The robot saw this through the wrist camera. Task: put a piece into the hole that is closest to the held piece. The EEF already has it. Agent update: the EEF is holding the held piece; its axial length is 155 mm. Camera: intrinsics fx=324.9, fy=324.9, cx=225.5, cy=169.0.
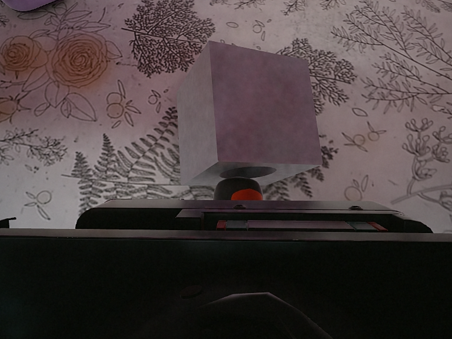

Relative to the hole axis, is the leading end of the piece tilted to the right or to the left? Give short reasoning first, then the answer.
Leading end at (237, 178)
10 mm back along its center line: (237, 200)
If it were straight, that would be at (239, 200)
The difference has a component of 1.6 px to the left
At about 2.23 px/mm, that's 1.6 / 2.23 = 0.7 mm
Its back end leans asin(0.7 / 10) = 4° that way, so its leading end points to the right
So: right
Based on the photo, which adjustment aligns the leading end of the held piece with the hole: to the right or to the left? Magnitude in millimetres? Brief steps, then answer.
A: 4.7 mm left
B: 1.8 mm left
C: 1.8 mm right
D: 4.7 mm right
Leading end at (237, 178), hole at (247, 173)
Gap along the axis ≈ 2.5 mm
Pushed straight in, it lands at (237, 172)
Its miss has a component of 10.3 px to the left
Scale that way ≈ 2.17 px/mm
Offset = 10.3 / 2.17 = 4.7 mm
So: D
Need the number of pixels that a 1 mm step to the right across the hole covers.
2.2
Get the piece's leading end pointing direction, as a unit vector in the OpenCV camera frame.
[0.00, -0.97, 0.25]
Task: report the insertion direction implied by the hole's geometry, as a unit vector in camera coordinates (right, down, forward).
[-0.08, -0.97, 0.22]
